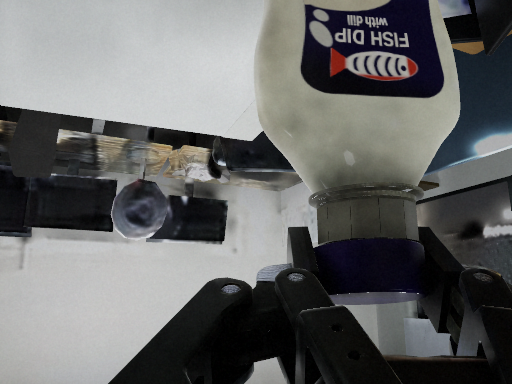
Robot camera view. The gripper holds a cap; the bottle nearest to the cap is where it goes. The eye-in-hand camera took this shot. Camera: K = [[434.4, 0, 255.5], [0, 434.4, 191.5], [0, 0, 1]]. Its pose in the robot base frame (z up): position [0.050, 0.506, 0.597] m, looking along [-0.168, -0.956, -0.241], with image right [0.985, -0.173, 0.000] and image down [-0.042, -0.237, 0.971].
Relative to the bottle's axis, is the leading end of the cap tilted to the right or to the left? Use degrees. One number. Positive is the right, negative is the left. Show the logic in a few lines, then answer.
Leading end at [362, 250]
10 mm back along its center line: [365, 279]
If it were straight, that would be at [364, 279]
The difference has a component of 0.6 px to the right
At about 2.94 px/mm, that's 0.6 / 2.94 = 0.2 mm
Its back end leans asin(0.2 / 10) = 1° that way, so its leading end points to the left
Final answer: -1
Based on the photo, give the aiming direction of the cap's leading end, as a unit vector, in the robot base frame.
[-0.01, -0.11, -0.99]
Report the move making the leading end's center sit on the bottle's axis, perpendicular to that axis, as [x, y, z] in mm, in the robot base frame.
[1.8, -0.3, 0.0]
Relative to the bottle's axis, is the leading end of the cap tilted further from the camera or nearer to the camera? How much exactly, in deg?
further, 6 deg
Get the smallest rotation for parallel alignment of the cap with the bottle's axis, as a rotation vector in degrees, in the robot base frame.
[6, -1, 0]
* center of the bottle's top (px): [367, 244]
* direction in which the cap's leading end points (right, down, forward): [0.00, -0.94, 0.34]
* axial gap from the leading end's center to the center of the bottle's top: 2.3 mm
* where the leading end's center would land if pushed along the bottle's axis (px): [362, 244]
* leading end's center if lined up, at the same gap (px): [368, 250]
